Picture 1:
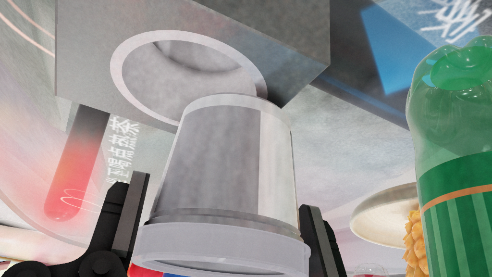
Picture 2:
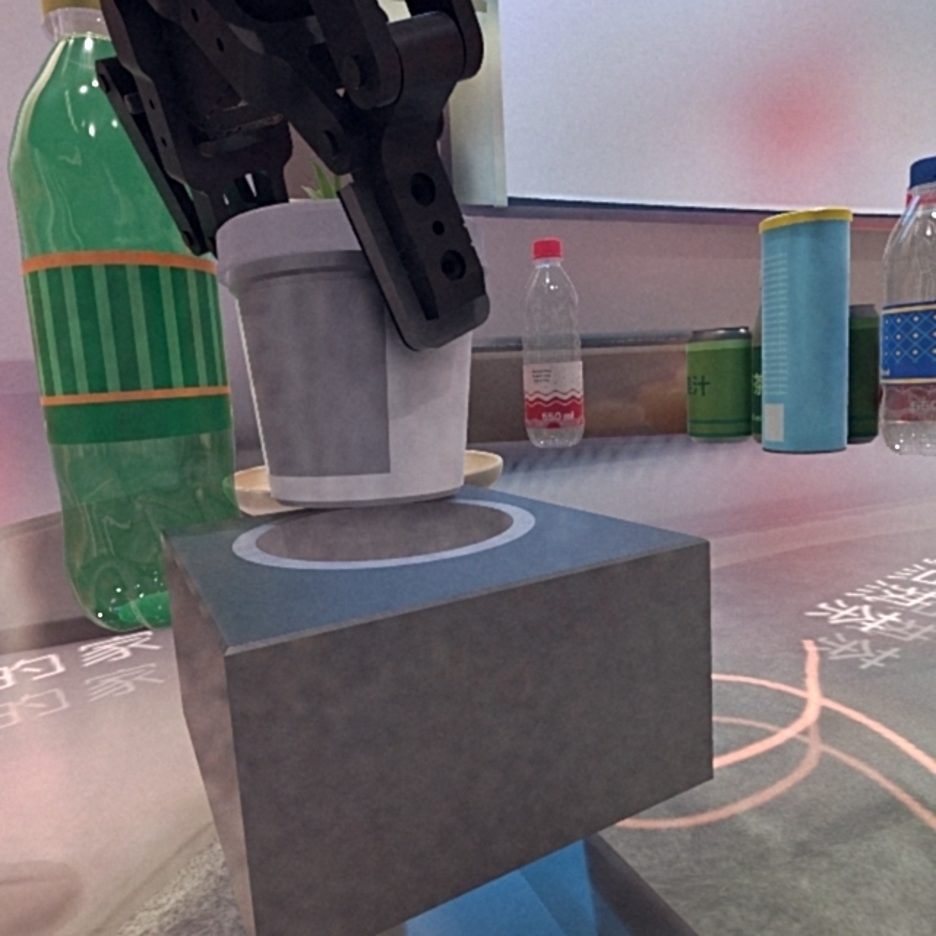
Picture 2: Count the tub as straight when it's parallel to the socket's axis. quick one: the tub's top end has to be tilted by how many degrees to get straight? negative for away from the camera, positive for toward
+3°

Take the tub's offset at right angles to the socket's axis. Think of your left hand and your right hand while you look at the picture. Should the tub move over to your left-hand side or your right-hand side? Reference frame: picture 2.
It should move over to the right-hand side.

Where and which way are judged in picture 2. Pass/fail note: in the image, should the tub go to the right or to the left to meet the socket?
To the right

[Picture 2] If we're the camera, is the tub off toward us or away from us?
away from us

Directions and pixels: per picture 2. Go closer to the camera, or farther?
Closer.
